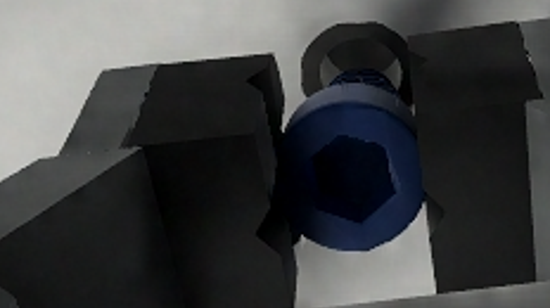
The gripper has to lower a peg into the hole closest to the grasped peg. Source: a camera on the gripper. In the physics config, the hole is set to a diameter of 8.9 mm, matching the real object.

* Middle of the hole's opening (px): x=360, y=76
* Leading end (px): x=361, y=104
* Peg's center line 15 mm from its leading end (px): x=356, y=138
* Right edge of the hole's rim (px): x=402, y=78
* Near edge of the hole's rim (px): x=362, y=37
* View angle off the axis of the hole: 24 degrees
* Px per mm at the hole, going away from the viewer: 8.4
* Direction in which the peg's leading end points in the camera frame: [-0.03, -0.20, 0.98]
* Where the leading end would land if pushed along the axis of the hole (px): x=362, y=97

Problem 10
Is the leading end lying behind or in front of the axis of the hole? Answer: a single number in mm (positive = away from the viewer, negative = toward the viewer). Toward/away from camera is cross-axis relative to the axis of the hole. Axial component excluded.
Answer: 2.5

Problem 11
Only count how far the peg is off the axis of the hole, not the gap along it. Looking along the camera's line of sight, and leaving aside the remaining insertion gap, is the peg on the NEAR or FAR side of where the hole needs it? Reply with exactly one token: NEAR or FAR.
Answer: FAR

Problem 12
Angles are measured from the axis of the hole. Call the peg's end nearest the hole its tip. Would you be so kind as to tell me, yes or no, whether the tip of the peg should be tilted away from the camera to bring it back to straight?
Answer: No
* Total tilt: 13 degrees
